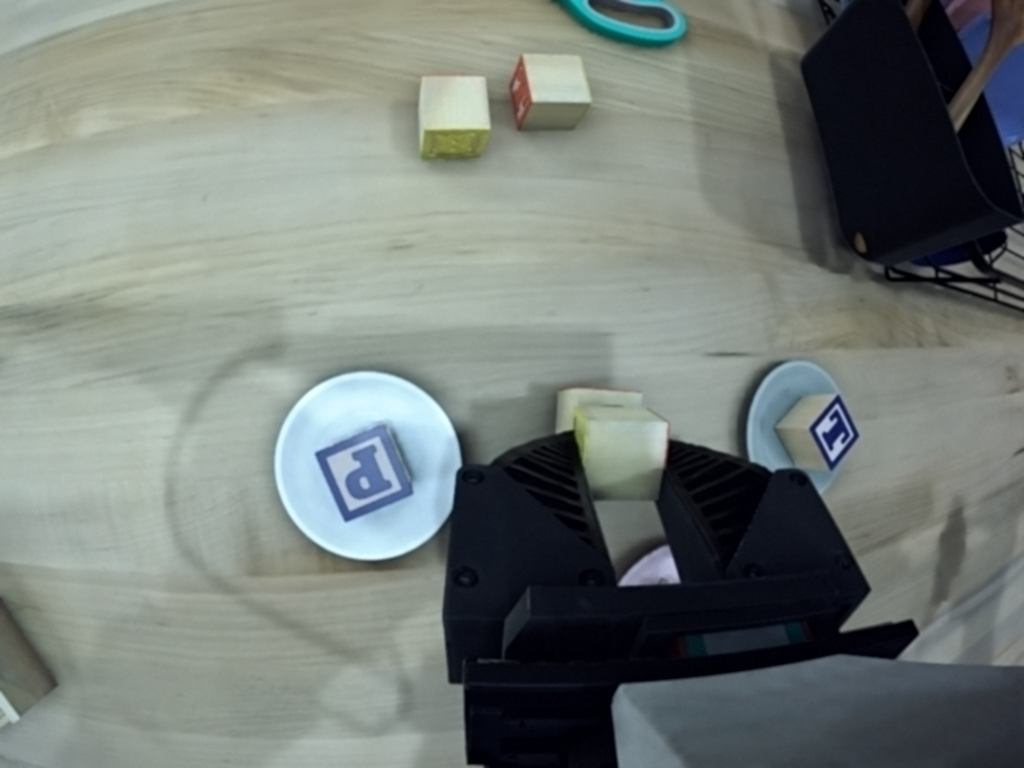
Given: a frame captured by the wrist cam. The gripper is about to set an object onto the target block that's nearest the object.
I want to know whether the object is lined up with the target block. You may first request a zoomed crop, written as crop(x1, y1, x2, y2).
crop(510, 330, 720, 540)
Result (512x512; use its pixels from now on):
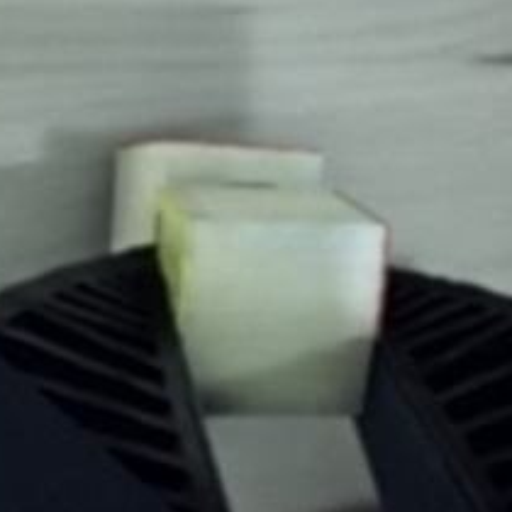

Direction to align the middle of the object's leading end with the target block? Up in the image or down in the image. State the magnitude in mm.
up, 7.0 mm

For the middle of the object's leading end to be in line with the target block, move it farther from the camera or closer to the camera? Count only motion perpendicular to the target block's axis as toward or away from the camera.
farther

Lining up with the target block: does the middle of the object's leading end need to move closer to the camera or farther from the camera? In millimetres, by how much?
farther, 2.4 mm

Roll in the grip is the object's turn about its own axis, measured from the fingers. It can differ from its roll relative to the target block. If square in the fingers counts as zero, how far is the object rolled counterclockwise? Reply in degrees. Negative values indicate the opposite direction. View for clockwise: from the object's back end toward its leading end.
0.5

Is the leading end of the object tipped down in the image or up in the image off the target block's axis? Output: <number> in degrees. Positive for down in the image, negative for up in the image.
-11.8

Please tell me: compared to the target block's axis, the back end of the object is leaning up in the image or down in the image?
down

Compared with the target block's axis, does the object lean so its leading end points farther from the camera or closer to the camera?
farther

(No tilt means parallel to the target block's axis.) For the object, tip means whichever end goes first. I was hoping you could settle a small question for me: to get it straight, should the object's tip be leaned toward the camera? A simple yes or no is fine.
Yes

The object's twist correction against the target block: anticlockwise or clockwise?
The twist correction is clockwise.

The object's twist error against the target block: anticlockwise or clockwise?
The twist error is anticlockwise.
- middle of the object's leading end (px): [239, 273]
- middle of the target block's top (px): [242, 231]
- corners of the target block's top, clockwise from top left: [166, 136], [323, 148], [314, 322], [156, 318]
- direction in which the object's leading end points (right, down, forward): [-0.03, -0.14, 0.99]
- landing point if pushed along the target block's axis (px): [225, 271]
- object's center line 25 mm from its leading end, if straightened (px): [304, 282]
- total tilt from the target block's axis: 14.6 degrees
